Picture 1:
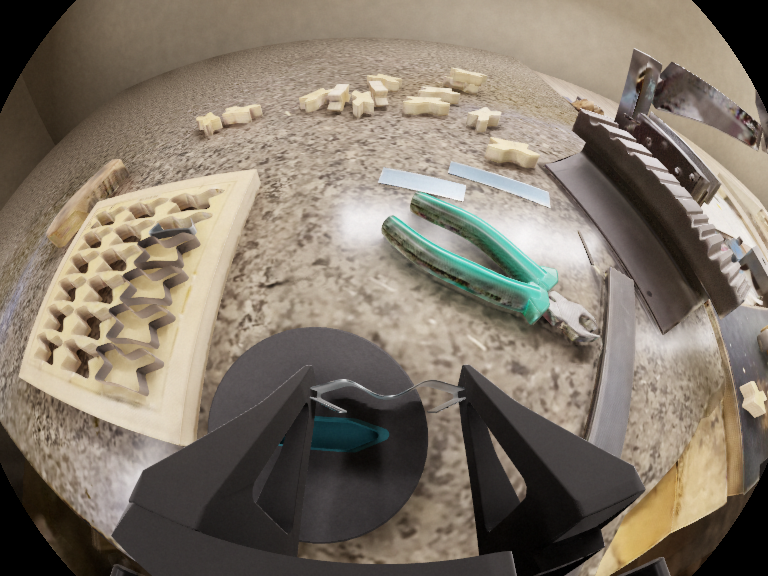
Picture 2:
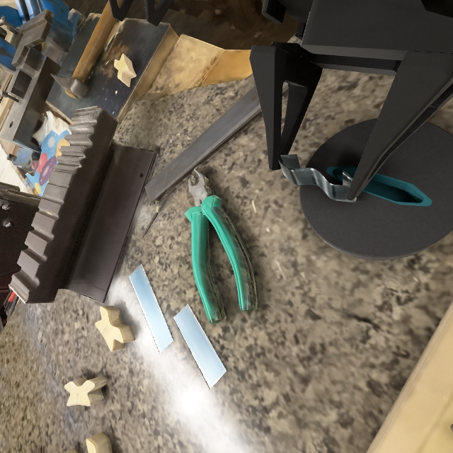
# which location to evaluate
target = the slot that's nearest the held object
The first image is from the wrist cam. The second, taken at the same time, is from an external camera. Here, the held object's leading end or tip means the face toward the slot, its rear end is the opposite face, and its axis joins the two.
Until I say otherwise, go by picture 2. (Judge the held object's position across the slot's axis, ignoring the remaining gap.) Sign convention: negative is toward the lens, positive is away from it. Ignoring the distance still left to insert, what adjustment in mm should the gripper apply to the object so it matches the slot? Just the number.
-9.8

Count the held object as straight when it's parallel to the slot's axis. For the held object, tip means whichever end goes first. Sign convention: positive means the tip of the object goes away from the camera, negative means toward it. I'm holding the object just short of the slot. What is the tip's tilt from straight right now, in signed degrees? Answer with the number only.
-5

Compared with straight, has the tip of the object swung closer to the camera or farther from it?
closer

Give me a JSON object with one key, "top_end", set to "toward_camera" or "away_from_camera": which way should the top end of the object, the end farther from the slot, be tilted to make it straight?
{"top_end": "toward_camera"}

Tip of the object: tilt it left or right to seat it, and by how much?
Right by 7°

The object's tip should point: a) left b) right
b

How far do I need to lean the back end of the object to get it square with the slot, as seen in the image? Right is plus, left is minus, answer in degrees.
-7°

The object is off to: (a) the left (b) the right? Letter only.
a
